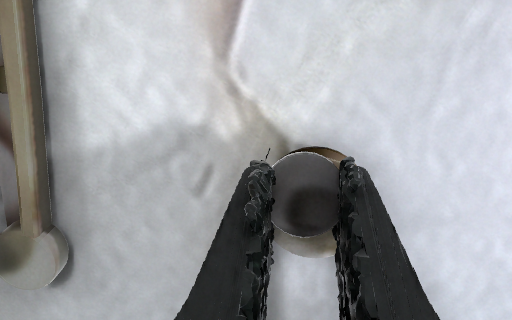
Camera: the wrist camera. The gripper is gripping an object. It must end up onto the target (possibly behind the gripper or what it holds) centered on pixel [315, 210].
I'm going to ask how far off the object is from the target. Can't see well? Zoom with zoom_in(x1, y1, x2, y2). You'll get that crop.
zoom_in(160, 40, 440, 320)
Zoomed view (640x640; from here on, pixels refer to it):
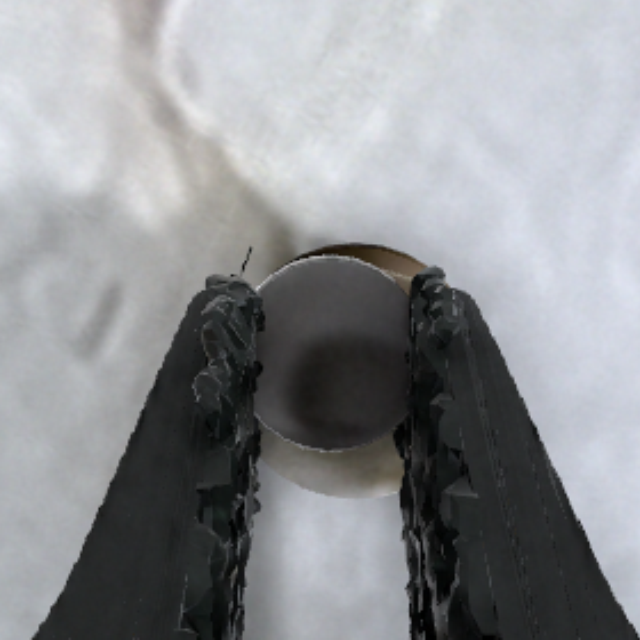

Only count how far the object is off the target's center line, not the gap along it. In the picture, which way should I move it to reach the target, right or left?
right

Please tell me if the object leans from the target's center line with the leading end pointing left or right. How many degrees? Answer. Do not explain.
Left, 1°

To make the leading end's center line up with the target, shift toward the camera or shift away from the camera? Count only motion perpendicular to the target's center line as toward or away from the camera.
Away

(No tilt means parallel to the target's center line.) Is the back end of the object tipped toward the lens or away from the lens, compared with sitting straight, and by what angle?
Toward the lens, 14°

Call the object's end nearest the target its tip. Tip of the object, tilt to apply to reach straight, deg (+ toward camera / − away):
14°
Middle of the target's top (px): (356, 388)
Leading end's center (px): (329, 349)
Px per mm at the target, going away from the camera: 9.7
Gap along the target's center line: 3.6 mm
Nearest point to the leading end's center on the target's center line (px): (357, 405)
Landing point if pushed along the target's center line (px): (328, 334)
